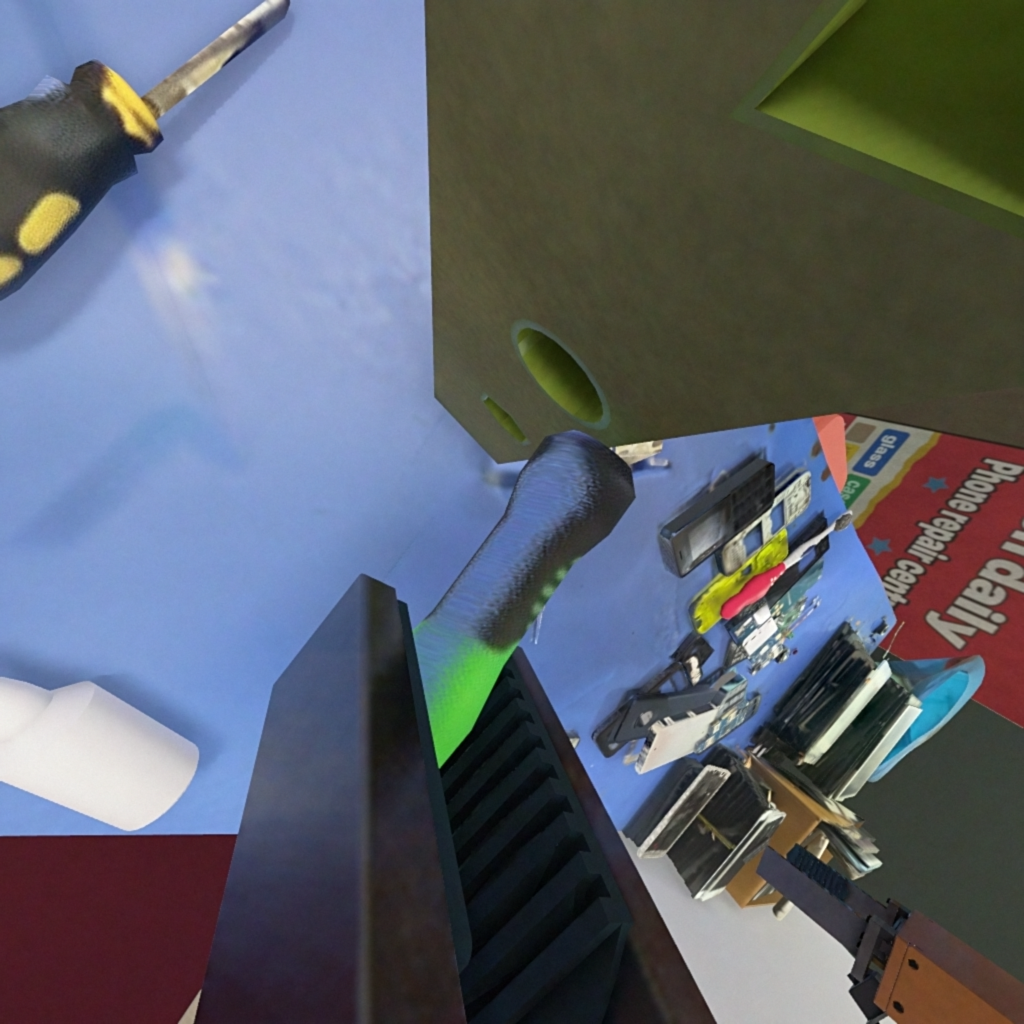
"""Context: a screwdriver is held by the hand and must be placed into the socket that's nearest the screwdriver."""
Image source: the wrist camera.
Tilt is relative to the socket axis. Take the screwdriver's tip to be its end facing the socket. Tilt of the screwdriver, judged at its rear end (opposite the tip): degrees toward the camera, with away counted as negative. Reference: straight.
-4°
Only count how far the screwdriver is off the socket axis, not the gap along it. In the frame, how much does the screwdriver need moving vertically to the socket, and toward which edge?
12.2 mm, toward the top edge
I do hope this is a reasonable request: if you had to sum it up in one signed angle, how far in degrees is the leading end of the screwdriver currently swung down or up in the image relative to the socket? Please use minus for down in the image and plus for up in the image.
+10°
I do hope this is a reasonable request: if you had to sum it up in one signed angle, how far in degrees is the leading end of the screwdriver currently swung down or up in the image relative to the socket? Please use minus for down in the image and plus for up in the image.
+10°
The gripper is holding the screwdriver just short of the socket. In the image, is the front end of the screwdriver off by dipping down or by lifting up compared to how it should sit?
up
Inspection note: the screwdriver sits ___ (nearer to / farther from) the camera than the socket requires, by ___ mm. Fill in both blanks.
Nearer to, 1.6 mm
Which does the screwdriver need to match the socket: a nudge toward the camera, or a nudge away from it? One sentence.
It needs a nudge away from the camera.
